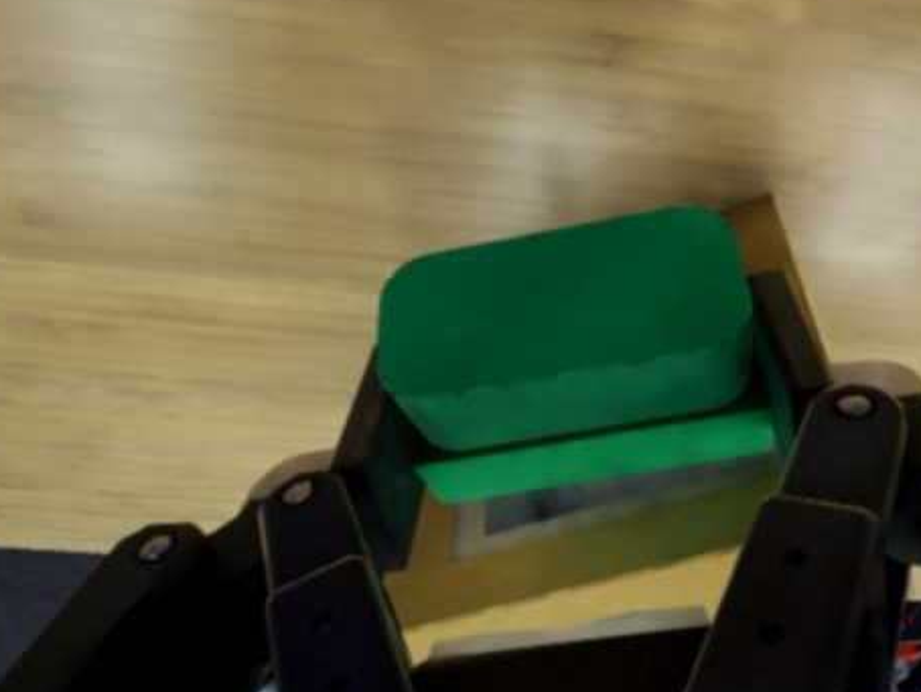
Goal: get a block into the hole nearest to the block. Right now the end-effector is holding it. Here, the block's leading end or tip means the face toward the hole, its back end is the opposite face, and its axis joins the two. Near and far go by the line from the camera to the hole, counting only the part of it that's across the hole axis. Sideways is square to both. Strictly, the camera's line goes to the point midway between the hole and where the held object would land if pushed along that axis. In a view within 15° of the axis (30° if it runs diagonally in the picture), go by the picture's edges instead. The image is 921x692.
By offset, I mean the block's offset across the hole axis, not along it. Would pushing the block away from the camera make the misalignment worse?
No
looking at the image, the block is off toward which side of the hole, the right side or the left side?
the left side
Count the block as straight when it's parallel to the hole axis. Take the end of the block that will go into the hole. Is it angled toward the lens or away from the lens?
Away from the lens
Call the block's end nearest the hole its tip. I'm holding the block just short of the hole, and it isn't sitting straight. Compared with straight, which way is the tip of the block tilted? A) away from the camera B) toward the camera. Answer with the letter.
A
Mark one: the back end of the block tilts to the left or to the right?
right
